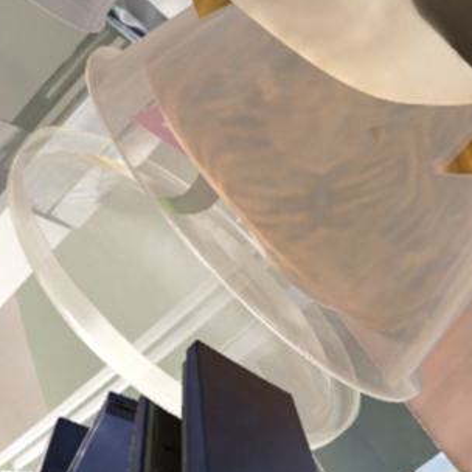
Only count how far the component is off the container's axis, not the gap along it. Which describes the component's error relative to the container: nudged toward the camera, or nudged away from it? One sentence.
It's nudged away from the camera.

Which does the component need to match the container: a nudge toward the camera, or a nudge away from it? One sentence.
It needs a nudge toward the camera.

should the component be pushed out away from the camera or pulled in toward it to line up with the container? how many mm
pulled in toward the camera, 11.0 mm

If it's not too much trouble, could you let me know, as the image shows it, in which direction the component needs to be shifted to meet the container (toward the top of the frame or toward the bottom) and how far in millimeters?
Toward the bottom of the frame, 1.2 mm

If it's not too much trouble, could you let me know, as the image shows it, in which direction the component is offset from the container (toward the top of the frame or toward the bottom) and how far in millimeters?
Toward the top of the frame, 1.2 mm

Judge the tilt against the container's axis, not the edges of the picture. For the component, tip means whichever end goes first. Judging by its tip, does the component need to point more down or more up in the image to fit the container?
down

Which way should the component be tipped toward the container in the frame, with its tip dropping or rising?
dropping

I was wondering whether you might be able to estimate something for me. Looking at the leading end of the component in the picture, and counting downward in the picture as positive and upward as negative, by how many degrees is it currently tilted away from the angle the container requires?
-5°
